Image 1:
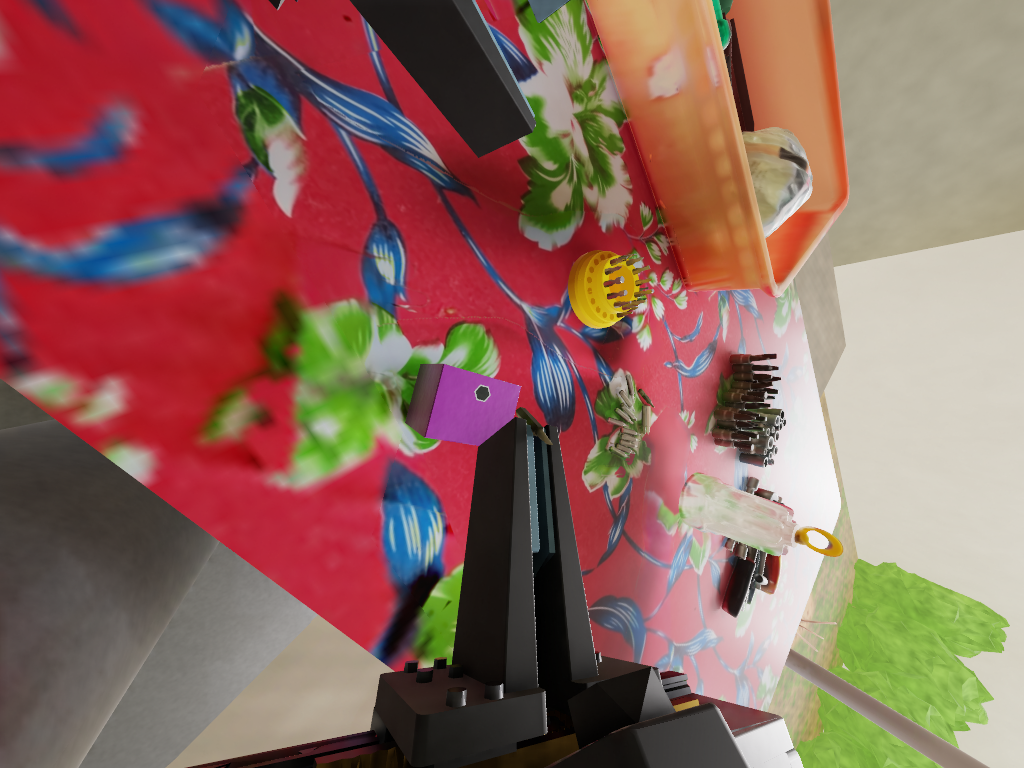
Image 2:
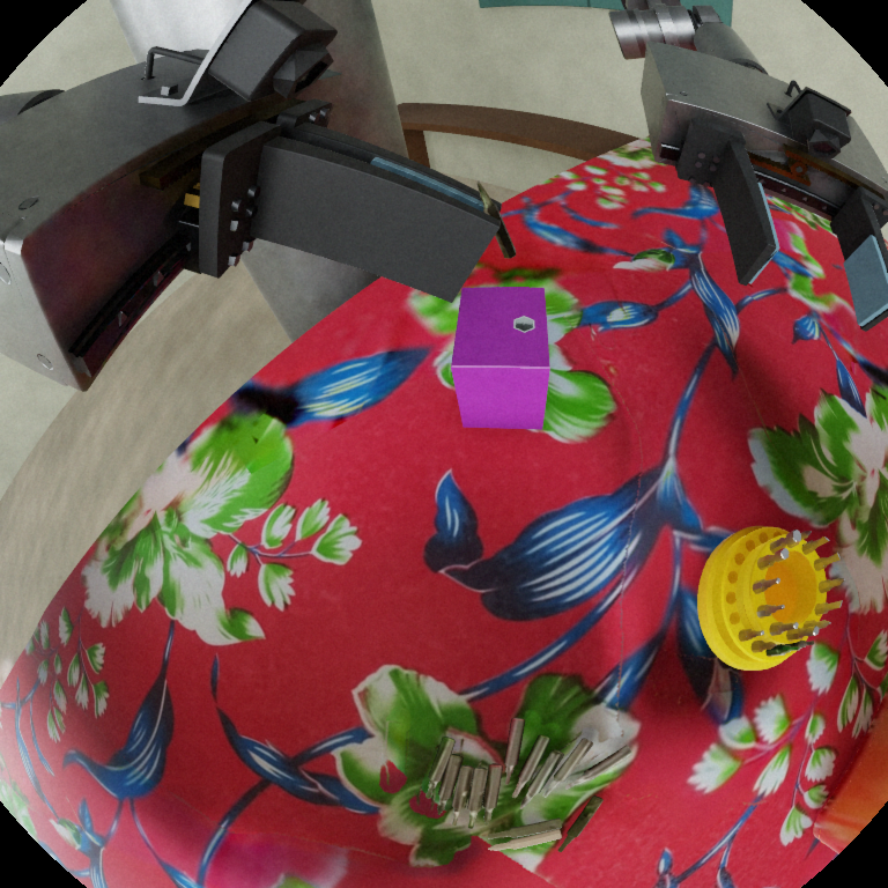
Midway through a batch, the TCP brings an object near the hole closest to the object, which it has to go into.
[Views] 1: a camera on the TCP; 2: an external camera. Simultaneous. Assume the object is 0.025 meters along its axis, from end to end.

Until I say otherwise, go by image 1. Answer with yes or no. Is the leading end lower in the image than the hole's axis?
yes
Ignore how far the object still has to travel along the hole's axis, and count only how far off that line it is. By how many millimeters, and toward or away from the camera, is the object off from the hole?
2.2 mm away from the camera.
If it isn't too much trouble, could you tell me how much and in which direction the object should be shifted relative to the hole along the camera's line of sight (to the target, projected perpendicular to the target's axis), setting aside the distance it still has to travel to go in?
2.2 mm toward the camera
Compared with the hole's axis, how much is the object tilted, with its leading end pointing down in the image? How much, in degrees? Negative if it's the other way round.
-18
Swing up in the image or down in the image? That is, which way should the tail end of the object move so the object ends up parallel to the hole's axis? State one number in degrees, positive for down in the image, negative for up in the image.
-18
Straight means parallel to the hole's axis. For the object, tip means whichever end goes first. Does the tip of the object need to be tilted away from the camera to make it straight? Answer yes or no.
no
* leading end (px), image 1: (520, 411)
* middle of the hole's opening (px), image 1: (482, 393)
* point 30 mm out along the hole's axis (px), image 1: (516, 399)
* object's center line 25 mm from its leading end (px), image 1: (549, 443)
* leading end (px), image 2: (510, 255)
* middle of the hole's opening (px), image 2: (524, 324)
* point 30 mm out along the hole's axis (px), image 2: (524, 255)
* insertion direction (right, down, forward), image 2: [0.15, 0.48, 0.87]
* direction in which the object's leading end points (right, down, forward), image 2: [0.43, 0.54, 0.72]
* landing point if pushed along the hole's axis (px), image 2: (512, 328)
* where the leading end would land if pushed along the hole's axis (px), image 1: (485, 402)
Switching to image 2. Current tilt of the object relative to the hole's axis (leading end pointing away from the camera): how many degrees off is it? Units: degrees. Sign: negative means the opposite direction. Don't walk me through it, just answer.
-6
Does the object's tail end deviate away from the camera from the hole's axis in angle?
yes
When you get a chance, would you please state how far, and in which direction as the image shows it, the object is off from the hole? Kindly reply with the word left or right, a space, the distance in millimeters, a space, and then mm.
left 4.0 mm
